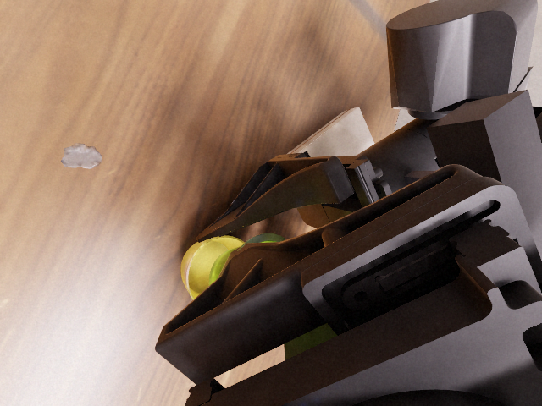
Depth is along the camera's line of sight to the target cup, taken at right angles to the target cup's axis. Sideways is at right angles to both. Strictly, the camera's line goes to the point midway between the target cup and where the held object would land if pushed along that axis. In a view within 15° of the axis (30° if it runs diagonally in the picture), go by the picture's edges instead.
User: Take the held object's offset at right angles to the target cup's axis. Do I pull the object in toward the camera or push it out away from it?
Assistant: Pull it in toward the camera, 2 mm.

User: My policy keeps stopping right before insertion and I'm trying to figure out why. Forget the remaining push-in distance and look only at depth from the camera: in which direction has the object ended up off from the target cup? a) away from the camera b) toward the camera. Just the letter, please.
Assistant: a

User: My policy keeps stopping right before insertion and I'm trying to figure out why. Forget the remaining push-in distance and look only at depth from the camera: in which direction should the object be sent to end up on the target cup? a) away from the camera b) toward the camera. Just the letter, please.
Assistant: b

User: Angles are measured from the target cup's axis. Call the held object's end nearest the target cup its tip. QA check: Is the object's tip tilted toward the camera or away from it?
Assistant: The tip is tilted 4° toward the camera.

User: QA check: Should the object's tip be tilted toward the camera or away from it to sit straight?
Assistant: The tip should be tilted 4° away from the camera.

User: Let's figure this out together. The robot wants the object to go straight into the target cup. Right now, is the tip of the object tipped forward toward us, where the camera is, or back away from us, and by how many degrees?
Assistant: Forward toward us, 4 degrees.

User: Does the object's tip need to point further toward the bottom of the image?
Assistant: No
